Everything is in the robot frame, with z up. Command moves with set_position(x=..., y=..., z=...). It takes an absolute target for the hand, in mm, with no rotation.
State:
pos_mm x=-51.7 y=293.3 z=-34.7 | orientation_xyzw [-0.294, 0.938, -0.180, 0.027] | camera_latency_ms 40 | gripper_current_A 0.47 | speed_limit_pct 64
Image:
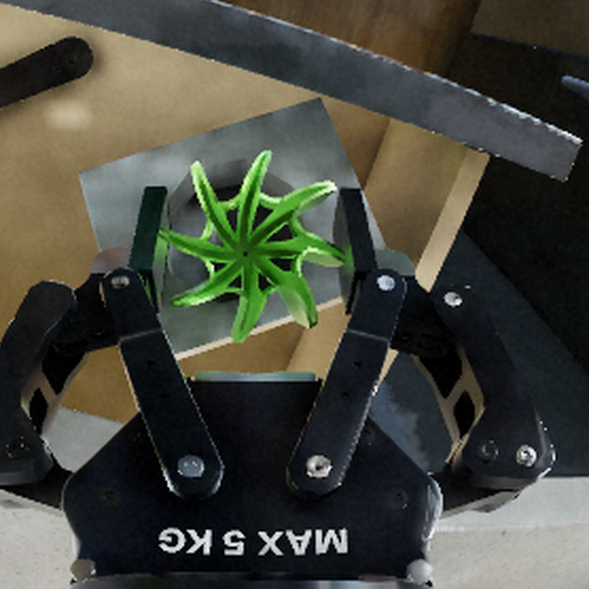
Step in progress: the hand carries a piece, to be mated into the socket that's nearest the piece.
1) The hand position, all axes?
x=-51.7 y=293.3 z=-34.7
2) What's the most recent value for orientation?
[-0.294, 0.938, -0.180, 0.027]
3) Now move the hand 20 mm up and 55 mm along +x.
set_position(x=3.3, y=293.3, z=-14.7)
